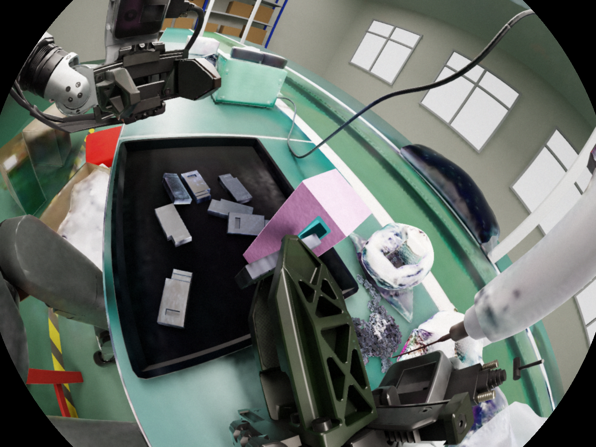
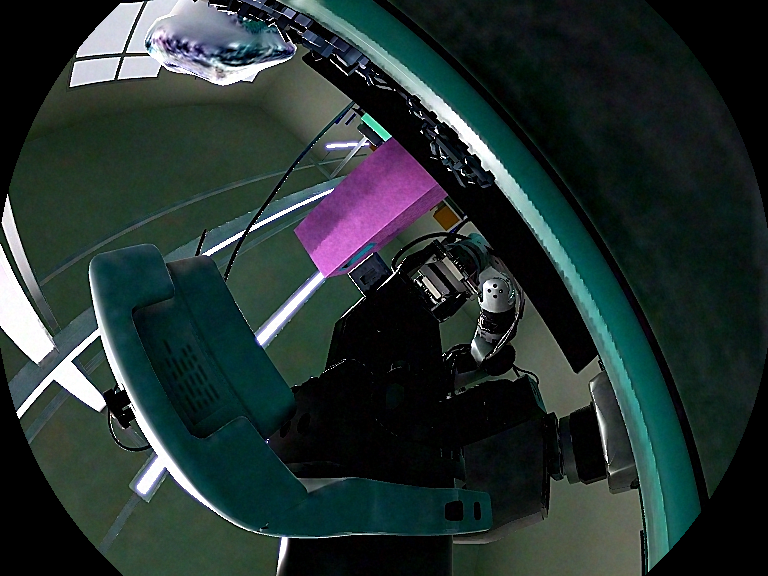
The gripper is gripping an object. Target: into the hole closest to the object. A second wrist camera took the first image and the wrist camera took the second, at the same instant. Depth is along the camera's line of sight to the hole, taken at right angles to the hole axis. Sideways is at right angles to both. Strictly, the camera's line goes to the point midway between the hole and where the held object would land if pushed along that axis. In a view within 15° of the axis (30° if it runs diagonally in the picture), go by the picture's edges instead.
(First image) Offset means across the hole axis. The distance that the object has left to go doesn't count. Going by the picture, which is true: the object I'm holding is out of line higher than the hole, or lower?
lower
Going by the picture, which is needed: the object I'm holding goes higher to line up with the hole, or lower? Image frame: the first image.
higher
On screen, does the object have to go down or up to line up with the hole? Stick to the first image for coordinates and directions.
Up
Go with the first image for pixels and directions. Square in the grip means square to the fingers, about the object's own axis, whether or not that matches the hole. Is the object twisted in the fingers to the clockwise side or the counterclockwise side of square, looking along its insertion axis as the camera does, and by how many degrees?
the clockwise side, 5 degrees
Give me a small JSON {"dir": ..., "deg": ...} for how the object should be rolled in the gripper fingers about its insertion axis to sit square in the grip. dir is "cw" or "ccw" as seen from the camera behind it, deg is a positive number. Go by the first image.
{"dir": "ccw", "deg": 5}
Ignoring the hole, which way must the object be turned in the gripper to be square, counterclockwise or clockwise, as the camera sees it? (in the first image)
It must be turned counterclockwise in the gripper.
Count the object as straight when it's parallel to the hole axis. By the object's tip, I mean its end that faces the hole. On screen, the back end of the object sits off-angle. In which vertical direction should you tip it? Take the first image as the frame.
Down
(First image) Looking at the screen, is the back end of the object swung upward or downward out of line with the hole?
upward
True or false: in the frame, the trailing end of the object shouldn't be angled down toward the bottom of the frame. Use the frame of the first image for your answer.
False
